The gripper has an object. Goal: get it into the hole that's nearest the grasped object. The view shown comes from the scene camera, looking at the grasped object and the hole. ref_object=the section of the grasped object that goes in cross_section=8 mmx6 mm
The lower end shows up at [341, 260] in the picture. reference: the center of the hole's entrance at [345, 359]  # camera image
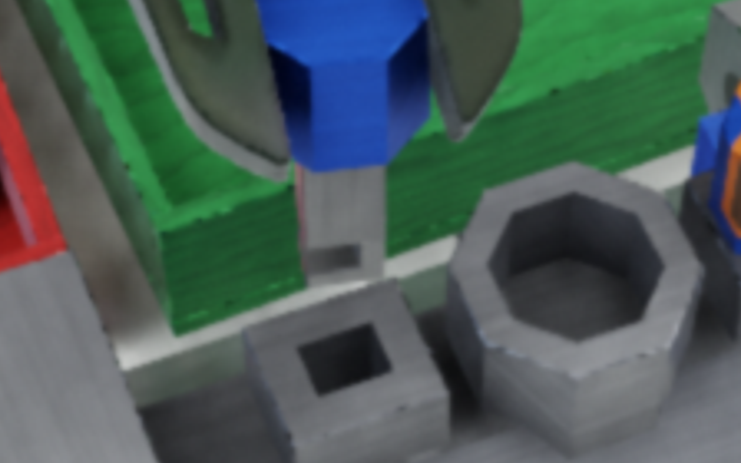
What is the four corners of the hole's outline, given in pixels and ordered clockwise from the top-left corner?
[295, 347], [371, 321], [394, 371], [318, 397]
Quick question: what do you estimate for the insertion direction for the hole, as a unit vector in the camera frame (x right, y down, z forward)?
[-0.04, 0.47, 0.88]
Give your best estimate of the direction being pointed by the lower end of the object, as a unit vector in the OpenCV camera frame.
[-0.05, 0.48, 0.87]
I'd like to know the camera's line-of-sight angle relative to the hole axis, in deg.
30
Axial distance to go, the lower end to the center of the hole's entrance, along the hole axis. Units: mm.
21 mm
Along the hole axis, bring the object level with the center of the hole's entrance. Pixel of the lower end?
[345, 365]
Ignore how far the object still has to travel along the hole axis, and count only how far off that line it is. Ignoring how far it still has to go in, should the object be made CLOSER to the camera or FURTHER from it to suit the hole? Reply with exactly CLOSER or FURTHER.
FURTHER
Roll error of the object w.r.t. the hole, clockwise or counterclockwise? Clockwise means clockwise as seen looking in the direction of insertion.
clockwise
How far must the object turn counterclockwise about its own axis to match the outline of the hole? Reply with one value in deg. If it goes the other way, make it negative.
+13
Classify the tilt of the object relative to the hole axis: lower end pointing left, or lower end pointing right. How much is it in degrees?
1° left
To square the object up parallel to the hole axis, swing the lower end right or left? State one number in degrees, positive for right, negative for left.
+1
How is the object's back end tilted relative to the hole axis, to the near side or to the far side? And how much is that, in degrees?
1° to the far side
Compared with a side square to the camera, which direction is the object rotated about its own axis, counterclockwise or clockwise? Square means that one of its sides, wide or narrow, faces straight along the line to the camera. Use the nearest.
counterclockwise
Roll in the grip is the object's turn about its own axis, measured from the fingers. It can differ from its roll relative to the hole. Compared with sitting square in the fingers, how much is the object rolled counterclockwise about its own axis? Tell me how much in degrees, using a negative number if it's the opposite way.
-7
